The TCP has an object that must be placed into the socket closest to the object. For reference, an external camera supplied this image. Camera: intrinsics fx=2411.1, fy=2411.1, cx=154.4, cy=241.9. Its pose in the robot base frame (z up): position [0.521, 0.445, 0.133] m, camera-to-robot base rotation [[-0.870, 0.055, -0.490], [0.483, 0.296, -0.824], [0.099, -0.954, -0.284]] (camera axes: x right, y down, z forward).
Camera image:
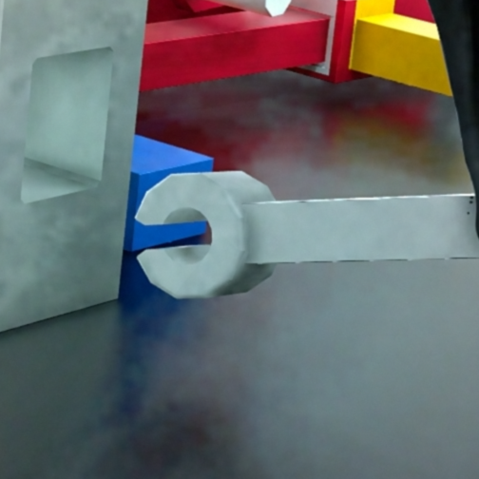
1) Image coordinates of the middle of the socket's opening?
(67, 124)
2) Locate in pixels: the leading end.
(157, 235)
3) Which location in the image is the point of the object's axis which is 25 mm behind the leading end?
(266, 232)
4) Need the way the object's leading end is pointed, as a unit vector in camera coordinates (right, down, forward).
[-0.88, 0.03, 0.48]
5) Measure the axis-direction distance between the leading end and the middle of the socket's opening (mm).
22.5
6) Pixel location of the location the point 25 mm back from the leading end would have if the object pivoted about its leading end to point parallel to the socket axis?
(254, 267)
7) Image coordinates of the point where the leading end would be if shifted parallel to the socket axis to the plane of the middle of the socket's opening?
(74, 208)
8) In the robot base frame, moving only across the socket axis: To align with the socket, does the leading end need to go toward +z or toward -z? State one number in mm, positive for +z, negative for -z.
19.1
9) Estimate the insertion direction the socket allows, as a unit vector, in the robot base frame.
[0.38, -0.93, 0.00]
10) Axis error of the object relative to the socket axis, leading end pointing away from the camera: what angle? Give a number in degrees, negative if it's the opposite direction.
-5
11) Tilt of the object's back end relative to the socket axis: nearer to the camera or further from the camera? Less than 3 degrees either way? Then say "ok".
further
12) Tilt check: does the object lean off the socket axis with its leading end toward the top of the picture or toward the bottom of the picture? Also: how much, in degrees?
17 degrees down
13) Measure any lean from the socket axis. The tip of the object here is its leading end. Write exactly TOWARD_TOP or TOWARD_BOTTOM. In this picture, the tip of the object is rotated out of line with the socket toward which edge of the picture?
TOWARD_BOTTOM
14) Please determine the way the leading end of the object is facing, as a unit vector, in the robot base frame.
[0.53, -0.81, -0.25]
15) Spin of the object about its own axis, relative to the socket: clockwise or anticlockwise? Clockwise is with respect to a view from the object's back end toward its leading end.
clockwise
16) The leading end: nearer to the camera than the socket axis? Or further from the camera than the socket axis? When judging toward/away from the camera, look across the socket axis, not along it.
further
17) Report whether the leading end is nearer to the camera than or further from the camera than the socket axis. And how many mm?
10.8 mm further
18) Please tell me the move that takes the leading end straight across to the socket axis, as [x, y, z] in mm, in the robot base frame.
[4.5, 1.8, 19.1]
